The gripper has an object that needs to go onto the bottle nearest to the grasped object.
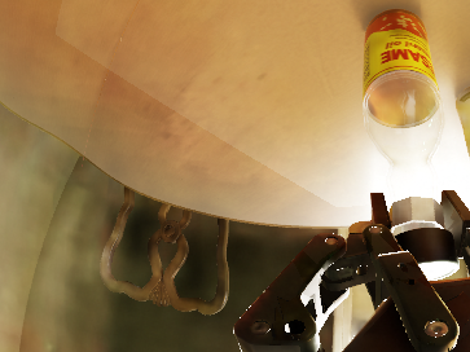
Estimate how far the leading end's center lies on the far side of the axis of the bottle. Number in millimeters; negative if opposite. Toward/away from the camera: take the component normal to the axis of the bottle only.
-6.1
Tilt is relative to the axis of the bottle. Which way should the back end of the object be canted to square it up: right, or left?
It should be canted left.
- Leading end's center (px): [418, 242]
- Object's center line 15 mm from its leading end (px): [423, 270]
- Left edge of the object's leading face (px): [383, 247]
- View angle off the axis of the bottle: 67 deg
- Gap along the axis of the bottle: 7.9 mm
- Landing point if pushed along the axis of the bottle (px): [417, 227]
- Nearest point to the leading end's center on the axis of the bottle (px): [417, 246]
